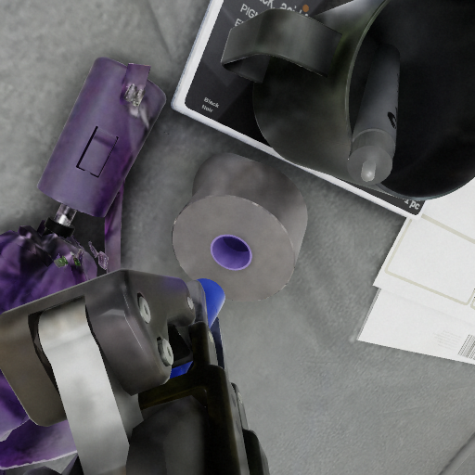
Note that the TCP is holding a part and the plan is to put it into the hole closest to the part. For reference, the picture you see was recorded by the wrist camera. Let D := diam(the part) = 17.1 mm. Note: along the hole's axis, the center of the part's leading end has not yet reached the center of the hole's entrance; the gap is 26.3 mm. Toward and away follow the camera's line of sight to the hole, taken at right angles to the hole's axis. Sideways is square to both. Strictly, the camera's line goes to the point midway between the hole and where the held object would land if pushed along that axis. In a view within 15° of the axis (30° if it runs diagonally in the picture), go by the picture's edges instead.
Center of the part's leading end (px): (207, 293)
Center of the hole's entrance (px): (230, 252)
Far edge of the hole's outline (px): (224, 265)
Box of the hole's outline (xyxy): [212, 236, 250, 268]
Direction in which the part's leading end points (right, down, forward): [0.29, -0.51, 0.81]
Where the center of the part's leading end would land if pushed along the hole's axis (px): (225, 259)
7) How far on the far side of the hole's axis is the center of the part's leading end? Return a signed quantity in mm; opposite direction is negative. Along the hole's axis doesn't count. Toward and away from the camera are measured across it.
5.9
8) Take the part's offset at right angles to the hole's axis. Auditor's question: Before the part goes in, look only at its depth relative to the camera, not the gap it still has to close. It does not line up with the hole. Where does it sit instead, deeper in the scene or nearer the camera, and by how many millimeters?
Deeper in the scene, 5.9 mm
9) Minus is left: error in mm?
-0.9 mm
